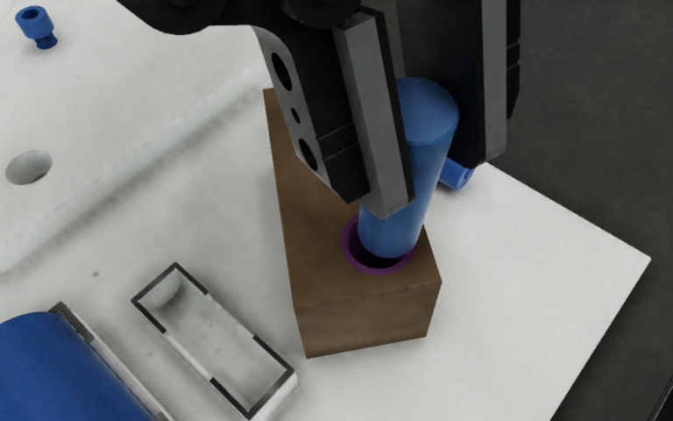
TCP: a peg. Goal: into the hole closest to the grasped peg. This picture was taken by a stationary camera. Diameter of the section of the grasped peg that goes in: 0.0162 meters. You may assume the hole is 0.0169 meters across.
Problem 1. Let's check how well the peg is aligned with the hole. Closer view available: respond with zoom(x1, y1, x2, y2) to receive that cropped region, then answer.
zoom(210, 10, 520, 320)
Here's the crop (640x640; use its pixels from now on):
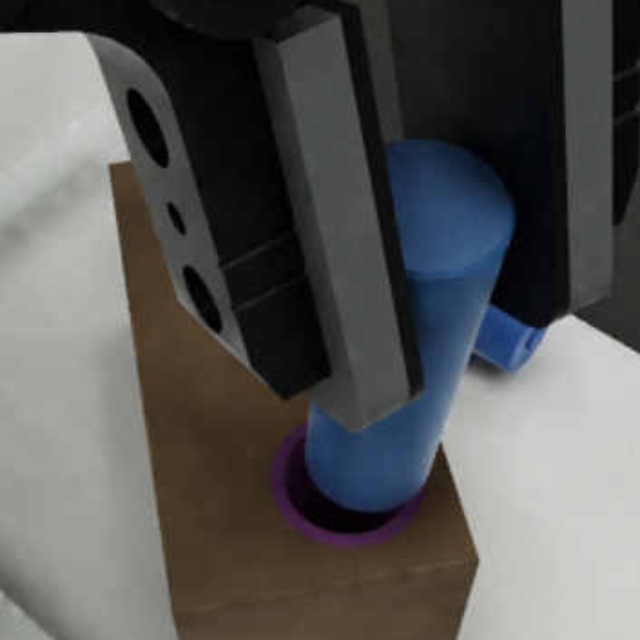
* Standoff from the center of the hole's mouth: 4.2 mm
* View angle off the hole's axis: 31°
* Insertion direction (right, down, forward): [0.03, 0.56, 0.83]
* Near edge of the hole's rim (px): [343, 533]

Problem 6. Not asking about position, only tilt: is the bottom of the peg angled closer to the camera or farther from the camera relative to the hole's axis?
Farther

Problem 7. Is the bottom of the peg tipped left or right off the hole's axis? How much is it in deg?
3° left

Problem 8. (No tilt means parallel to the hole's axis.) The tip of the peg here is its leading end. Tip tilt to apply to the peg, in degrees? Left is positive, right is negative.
-3°
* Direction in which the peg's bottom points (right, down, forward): [-0.01, 0.49, 0.87]
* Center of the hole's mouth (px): [347, 476]
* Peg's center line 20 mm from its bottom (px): [385, 375]
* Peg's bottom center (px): [367, 456]
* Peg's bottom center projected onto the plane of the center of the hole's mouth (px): [365, 473]
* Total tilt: 6°
